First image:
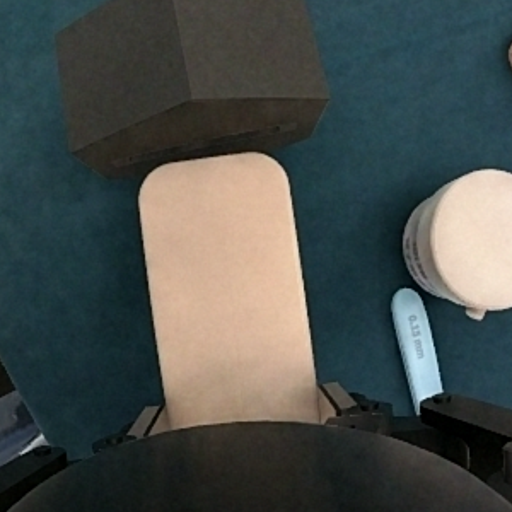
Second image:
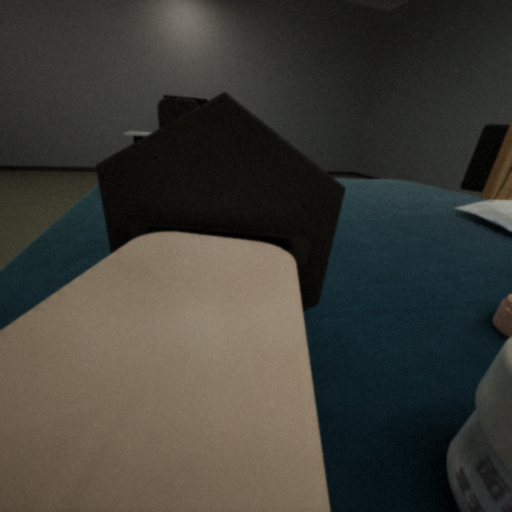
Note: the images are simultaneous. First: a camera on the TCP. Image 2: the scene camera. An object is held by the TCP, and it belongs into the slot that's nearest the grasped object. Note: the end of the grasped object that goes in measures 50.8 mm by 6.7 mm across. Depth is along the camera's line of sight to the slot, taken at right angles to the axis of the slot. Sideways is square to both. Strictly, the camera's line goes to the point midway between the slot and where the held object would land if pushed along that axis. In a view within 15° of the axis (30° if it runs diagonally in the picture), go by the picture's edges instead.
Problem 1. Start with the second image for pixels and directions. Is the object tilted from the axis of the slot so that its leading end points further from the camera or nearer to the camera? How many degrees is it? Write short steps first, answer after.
If it were straight, the object would be seen about 25° from end-on
It's seen about 25° from end-on
Its tail end leans 25 - 25 = 0°
Answer: 0°
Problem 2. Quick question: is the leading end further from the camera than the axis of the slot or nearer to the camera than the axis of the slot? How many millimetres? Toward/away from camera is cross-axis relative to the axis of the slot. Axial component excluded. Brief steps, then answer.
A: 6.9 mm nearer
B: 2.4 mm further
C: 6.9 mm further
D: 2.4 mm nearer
The second image: leading end at [219, 244], slot at [220, 243]
The first image: leading end at [209, 158], slot at [204, 143]
Let g be the gap along the axis, d the offset away from the second image's camera, and s the offset to the right in the second image
s ≈ 0.0 mm
In the second image it looks 0.3 mm out along the axis: 0.42 g + 0.91 d = 0.3
In the first image it looks 5.1 mm out along the axis: 0.97 g + 0.24 d + 0.06 s = 5.1
Solving: g = 5.8 mm, d = -2.4 mm
Answer: D
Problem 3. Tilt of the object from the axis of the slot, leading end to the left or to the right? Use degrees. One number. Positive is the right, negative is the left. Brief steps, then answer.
Leading end at [219, 244]
50 mm back along its center line: [157, 355]
If it were straight, that would be at [179, 361]
The difference has a component of 22.8 px to the left
At about 6.08 px/mm, that's 22.8 / 6.08 = 3.8 mm
Its tail end leans asin(3.8 / 50) = 4° that way, so its leading end points to the right
Answer: 4
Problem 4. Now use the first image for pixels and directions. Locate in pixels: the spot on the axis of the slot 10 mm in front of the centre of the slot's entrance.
[210, 171]
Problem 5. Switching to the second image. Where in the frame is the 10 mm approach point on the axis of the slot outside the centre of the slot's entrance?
[216, 255]
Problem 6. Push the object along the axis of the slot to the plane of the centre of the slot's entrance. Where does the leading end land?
[222, 237]
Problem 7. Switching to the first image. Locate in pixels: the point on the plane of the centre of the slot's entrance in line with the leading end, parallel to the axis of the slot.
[205, 141]
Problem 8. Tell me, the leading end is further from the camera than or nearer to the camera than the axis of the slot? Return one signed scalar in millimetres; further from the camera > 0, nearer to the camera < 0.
-2.3
